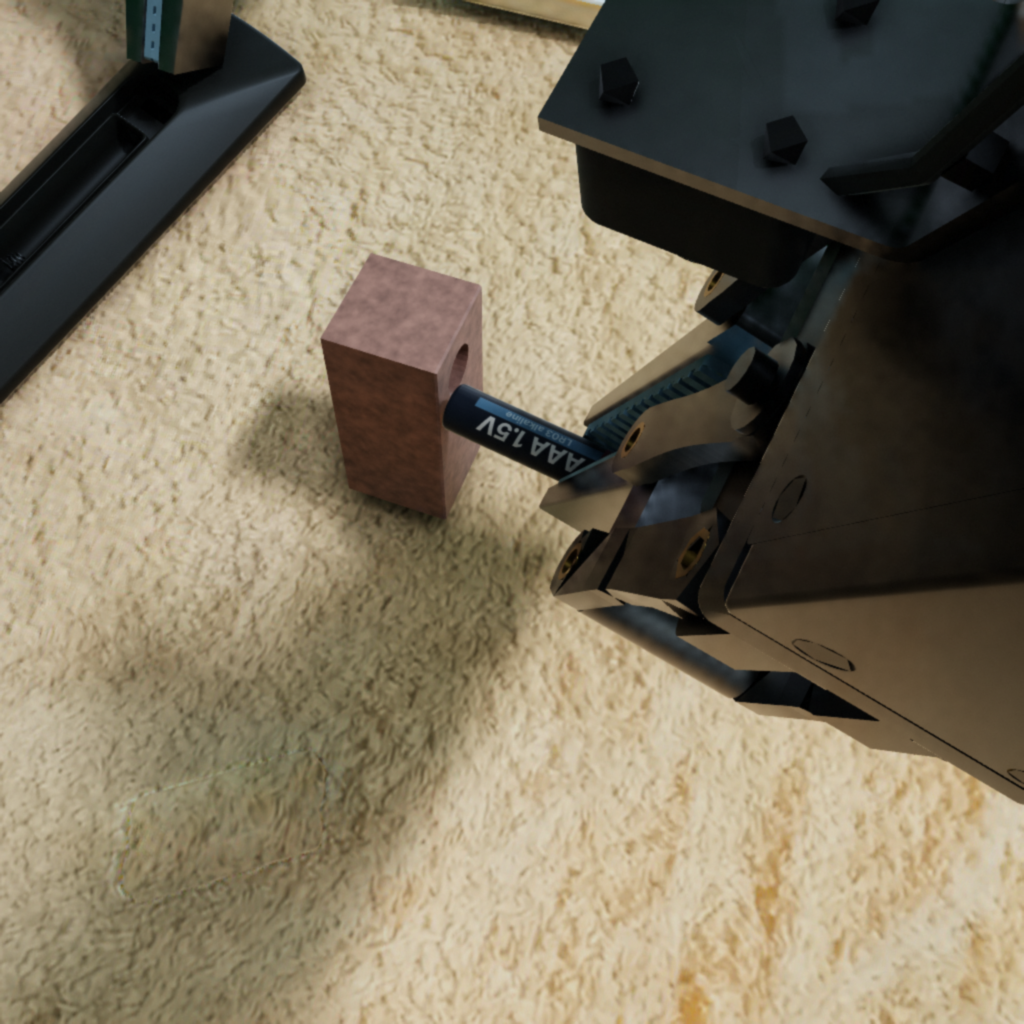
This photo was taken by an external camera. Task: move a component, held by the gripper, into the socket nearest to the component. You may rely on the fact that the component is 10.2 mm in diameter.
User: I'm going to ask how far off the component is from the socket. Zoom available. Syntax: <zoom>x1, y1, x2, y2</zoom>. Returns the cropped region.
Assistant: <zoom>340, 310, 630, 600</zoom>
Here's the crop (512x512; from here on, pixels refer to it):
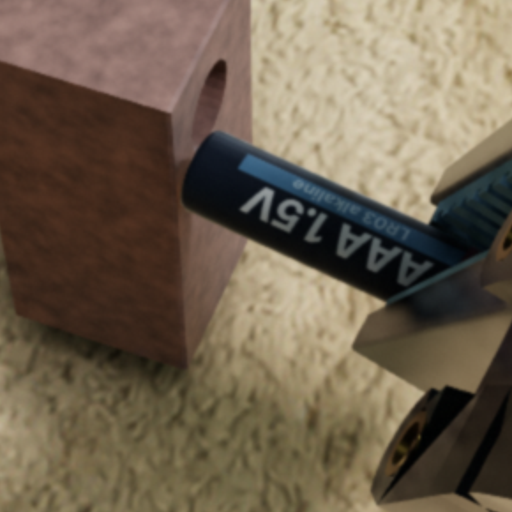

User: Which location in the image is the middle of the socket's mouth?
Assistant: (209, 104)

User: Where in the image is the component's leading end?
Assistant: (198, 168)

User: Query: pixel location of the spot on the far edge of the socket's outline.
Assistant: (220, 108)

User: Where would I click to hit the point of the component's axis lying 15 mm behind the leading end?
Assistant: (310, 219)

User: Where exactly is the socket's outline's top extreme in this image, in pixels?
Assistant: (223, 59)

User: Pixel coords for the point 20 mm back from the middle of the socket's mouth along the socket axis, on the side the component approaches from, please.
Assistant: (363, 152)

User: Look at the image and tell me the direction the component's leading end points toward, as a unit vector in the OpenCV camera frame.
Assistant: [-0.88, -0.42, 0.20]

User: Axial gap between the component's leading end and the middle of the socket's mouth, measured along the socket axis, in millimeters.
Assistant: 3 mm

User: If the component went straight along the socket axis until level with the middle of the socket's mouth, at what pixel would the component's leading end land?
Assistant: (175, 160)

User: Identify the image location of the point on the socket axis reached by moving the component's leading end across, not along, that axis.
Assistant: (231, 111)

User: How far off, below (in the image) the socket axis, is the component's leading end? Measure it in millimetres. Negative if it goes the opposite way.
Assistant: 8

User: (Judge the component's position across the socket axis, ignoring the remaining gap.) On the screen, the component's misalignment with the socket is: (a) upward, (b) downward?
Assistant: (b) downward

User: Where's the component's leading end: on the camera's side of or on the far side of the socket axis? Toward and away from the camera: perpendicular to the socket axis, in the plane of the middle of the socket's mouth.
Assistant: camera's side

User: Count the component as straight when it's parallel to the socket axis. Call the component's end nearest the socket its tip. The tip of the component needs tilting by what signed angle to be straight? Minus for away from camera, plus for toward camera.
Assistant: +3°

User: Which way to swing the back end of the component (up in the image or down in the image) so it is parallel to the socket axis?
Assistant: up

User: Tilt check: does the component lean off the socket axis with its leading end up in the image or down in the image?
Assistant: up
